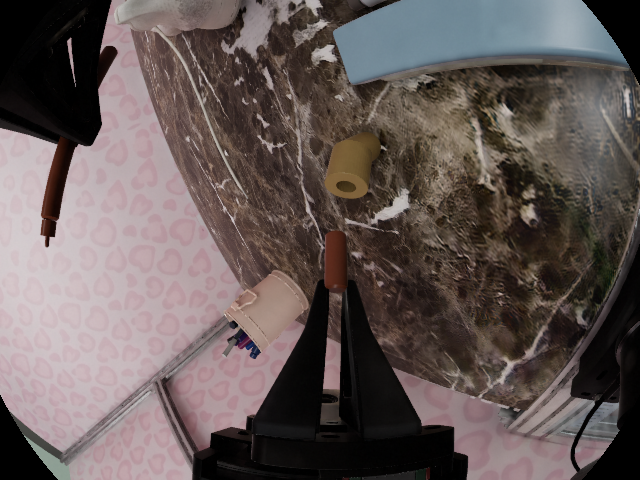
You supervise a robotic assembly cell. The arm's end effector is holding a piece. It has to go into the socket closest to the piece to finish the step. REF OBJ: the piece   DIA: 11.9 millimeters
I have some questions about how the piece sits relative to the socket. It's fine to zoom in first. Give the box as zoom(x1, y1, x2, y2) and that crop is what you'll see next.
zoom(260, 100, 450, 290)
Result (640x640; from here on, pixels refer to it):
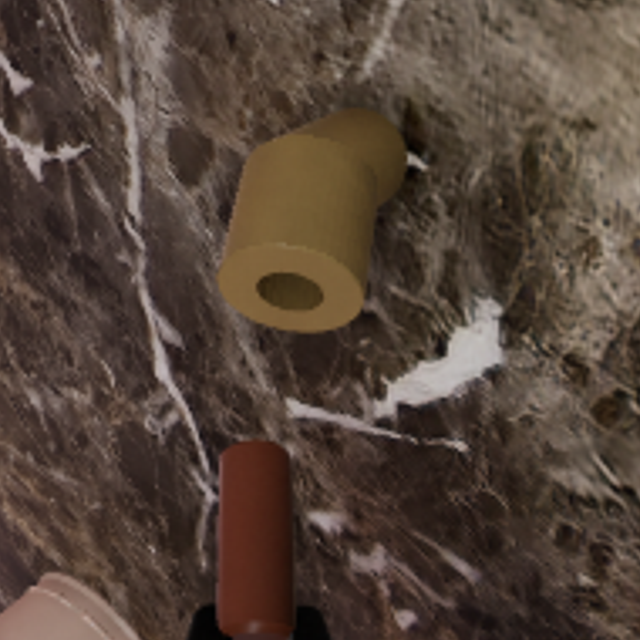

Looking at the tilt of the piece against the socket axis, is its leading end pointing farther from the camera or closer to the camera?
Farther

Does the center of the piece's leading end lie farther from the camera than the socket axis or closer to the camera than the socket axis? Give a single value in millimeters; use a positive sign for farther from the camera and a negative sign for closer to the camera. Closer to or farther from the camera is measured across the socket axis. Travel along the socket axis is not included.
-4.1

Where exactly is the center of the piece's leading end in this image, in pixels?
[255, 453]

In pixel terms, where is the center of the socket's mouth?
[290, 292]

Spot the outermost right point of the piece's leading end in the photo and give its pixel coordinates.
[291, 455]

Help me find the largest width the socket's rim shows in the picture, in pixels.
68 px

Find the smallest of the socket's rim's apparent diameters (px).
37 px

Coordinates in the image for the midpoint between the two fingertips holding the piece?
[255, 632]

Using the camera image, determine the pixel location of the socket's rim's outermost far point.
[286, 310]

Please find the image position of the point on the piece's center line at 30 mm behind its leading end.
[257, 628]

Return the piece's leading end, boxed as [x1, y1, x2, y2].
[219, 435, 291, 470]

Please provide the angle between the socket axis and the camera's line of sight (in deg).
56°

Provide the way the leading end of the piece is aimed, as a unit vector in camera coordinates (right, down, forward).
[0.02, -0.88, 0.47]

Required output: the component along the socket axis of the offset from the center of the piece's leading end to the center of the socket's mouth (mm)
35.2 mm

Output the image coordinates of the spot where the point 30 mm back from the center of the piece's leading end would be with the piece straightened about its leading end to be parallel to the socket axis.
[218, 630]

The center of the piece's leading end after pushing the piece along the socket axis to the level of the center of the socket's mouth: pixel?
[289, 280]

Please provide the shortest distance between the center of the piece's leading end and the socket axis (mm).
4.1 mm
